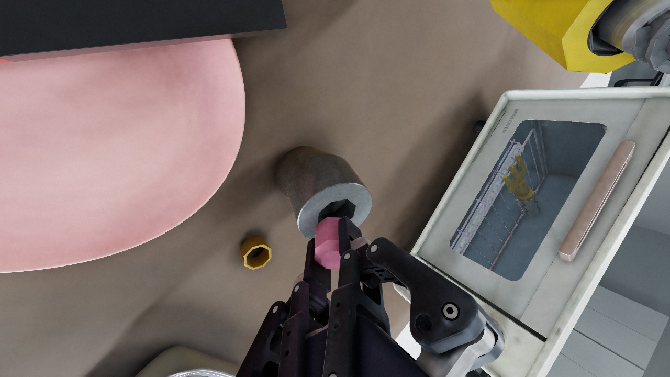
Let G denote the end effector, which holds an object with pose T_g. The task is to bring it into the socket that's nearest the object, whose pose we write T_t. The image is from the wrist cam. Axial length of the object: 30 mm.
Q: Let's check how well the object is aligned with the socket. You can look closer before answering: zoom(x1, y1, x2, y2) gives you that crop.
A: zoom(290, 180, 390, 280)
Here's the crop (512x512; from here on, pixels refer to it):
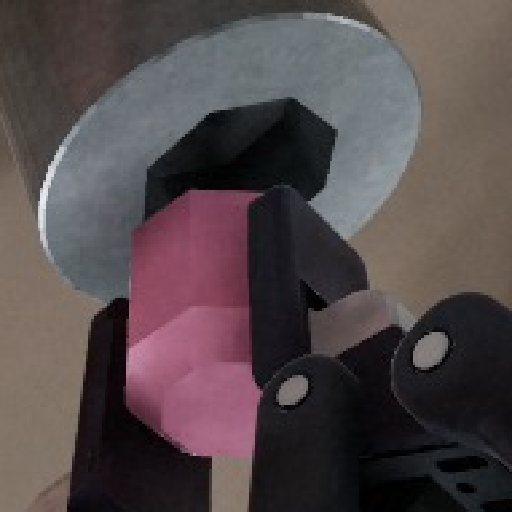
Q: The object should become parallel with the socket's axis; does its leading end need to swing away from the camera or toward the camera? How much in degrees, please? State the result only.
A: Toward, 16 degrees
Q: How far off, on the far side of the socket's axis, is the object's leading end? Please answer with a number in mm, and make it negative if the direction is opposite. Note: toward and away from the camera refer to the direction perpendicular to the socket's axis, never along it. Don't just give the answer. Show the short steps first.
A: Leading end at (220, 260), socket at (240, 178)
Gap along the axis ≈ 7.3 mm
Pushed straight in, it lands at (204, 226)
Its miss has a component of 26.5 px away from the camera
Scale that way ≈ 3.86 px/mm
Offset = 26.5 / 3.86 = 6.9 mm
Answer: 6.9
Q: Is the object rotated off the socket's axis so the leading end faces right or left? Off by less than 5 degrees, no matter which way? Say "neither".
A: Right
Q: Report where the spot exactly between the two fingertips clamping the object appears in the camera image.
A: (228, 288)
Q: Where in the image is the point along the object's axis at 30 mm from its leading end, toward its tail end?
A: (229, 411)
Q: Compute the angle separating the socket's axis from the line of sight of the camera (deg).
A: 52 degrees
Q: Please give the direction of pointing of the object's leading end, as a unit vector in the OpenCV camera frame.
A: [-0.05, -0.51, 0.86]
